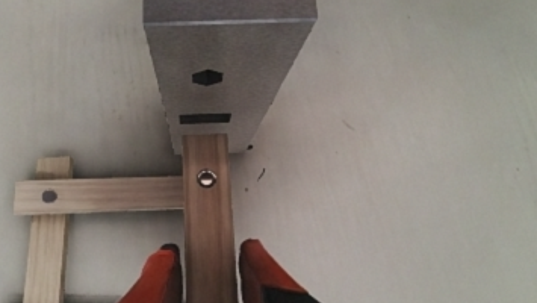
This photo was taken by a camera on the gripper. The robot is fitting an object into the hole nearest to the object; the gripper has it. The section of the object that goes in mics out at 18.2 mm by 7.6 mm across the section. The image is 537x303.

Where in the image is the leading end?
(204, 137)
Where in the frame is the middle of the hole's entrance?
(204, 118)
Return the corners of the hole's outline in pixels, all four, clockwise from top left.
(178, 114), (231, 113), (229, 122), (179, 124)
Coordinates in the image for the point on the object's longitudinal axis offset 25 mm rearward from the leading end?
(207, 198)
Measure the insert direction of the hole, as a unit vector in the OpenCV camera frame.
[-0.03, -0.97, 0.24]
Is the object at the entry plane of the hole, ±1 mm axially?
No
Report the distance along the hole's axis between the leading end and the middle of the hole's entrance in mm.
9.1 mm
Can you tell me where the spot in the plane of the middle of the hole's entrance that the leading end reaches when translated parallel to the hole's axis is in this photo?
(203, 116)
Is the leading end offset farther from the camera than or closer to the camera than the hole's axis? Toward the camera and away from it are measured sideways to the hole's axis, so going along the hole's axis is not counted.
Closer
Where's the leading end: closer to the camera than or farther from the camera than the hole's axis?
Closer
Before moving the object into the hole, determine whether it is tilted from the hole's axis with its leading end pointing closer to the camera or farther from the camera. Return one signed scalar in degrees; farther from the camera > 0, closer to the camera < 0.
1.7
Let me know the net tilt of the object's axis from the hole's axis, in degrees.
1.8
